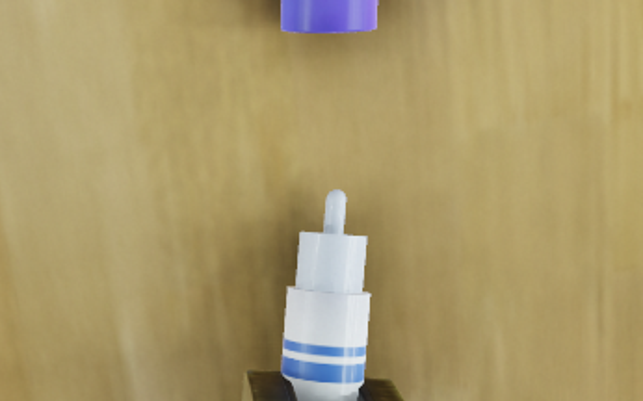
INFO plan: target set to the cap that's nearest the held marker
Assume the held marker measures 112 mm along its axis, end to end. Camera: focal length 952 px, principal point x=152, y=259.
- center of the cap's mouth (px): x=328, y=29
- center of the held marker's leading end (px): x=337, y=189
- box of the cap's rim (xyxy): [288, 26, 368, 32]
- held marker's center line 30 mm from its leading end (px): x=323, y=362
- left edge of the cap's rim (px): x=287, y=30
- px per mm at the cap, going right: 6.4
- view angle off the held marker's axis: 88 deg
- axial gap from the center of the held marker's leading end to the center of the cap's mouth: 26.9 mm
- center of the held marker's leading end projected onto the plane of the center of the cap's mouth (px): x=342, y=27

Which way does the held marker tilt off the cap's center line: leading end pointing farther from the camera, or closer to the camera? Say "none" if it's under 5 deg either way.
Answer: farther

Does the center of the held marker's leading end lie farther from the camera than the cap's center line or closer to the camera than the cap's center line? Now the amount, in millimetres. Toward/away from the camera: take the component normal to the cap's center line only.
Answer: Can't tell exactly from this view: somewhere between 12.0 mm closer and 6.0 mm farther. I'd look again from closer, or from another side.

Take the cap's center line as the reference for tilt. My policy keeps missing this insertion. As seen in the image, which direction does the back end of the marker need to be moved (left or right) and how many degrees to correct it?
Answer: Right, 3 degrees
